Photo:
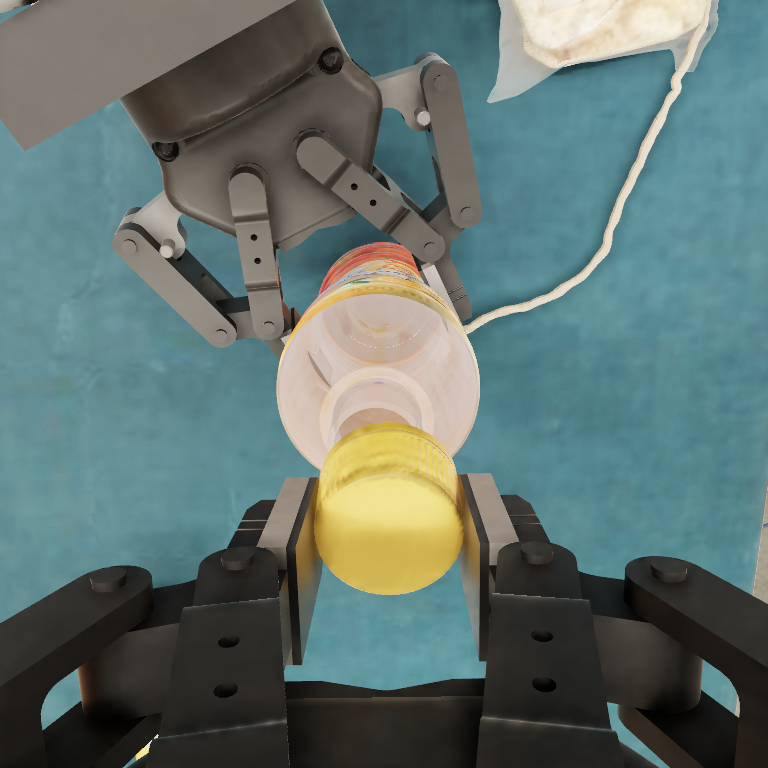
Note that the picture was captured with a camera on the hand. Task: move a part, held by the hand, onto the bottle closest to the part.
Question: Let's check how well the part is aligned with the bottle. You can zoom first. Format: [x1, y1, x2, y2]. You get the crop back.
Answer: [260, 350, 510, 600]
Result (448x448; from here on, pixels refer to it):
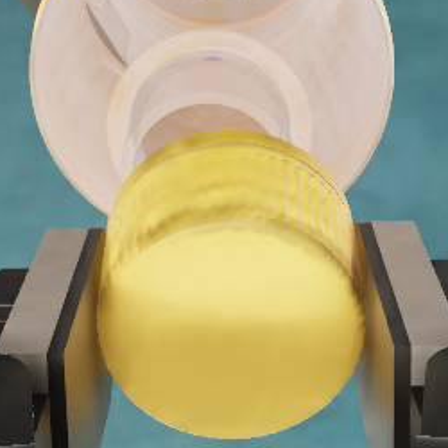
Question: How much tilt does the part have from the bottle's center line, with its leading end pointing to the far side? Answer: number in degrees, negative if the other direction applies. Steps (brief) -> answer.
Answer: If it were straight, the part would be seen about 24° from end-on
It's seen about 30° from end-on
Its back end leans 30 - 24 = 6° to the far side, so its leading end points to the near side
So: -6
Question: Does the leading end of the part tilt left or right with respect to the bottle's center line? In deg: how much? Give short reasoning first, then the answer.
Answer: Leading end at [230, 241]
20 mm back along its center line: [231, 333]
If it were straight, that would be at [228, 316]
The difference has a component of 3.9 px right
At about 9.15 px/mm, that's 3.9 / 9.15 = 0.4 mm
Its back end leans asin(0.4 / 20) = 1° that way, so its leading end points left
So: 1 degree left
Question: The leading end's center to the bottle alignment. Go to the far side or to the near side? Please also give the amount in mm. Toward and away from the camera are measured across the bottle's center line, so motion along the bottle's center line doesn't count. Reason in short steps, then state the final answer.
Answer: Leading end at [230, 241], bottle at [207, 175]
Gap along the axis ≈ 26.7 mm
Pushed straight on, it lands at [231, 164]
Its miss has a component of 12.4 px to the near side
Scale that way ≈ 6.54 px/mm
Offset = 12.4 / 6.54 = 1.9 mm
So: 1.9 mm to the far side
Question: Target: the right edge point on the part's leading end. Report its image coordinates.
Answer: [353, 245]
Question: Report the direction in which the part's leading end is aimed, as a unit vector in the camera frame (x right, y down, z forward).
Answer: [0.00, -0.38, 0.93]
